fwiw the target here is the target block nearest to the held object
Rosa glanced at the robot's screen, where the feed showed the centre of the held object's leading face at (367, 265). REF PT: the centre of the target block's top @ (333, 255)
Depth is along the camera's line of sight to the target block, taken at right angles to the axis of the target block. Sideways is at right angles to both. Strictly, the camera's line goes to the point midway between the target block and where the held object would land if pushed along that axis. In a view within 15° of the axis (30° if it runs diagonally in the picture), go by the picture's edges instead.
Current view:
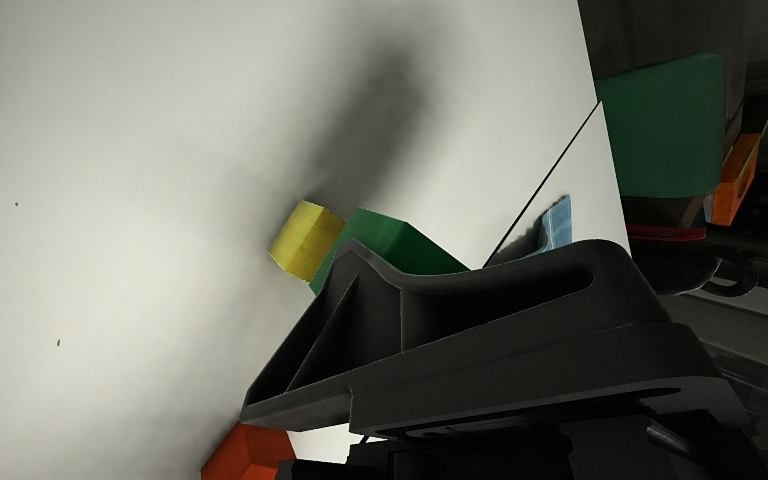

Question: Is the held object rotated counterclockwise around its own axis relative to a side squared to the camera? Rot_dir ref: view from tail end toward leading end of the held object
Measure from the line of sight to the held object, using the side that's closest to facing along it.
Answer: Yes

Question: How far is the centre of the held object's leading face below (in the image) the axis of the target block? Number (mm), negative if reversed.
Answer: -5.9

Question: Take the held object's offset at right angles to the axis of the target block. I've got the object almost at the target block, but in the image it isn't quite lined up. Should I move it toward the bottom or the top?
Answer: bottom

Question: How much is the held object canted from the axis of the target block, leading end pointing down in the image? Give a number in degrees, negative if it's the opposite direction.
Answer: -3

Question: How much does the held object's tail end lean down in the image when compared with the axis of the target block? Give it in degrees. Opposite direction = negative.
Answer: 3

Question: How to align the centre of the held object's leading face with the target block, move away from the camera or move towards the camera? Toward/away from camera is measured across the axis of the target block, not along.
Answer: Away

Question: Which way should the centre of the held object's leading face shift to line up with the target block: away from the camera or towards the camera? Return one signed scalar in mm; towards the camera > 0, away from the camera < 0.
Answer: -4.6

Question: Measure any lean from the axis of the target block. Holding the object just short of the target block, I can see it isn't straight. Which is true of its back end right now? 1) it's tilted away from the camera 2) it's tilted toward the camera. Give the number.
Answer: 2

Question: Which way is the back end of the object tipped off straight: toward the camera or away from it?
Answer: The back end is tipped toward the camera.

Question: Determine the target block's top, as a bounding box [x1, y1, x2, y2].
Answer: [283, 206, 375, 298]

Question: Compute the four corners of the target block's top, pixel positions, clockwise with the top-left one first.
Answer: (324, 206), (375, 241), (340, 298), (283, 271)

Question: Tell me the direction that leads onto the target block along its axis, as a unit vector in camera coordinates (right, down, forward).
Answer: [-0.55, -0.22, 0.81]

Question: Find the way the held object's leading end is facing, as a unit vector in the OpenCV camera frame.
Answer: [-0.47, -0.22, 0.85]

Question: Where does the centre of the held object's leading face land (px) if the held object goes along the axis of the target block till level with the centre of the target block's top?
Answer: (332, 245)
